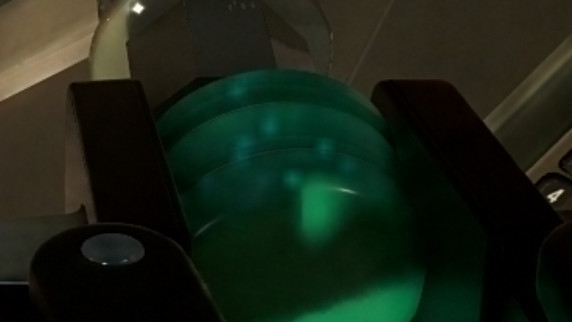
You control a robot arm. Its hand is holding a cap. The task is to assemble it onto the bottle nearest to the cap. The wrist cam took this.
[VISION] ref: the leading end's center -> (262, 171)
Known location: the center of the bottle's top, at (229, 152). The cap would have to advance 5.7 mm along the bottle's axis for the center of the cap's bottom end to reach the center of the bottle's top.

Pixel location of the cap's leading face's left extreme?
(132, 197)
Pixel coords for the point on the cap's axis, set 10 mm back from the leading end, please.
(278, 240)
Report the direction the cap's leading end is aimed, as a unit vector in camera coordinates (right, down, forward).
[-0.02, -0.58, 0.81]
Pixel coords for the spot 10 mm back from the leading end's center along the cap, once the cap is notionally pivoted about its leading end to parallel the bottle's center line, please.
(278, 242)
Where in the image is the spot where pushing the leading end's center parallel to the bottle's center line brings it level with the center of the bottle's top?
(254, 133)
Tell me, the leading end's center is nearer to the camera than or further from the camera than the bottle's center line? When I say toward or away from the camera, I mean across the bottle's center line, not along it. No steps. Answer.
nearer
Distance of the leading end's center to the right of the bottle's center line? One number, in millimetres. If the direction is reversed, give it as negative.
2.8
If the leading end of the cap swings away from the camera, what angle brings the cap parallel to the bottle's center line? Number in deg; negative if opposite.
-1
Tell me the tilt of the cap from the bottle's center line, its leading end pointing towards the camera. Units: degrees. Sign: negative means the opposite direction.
-1
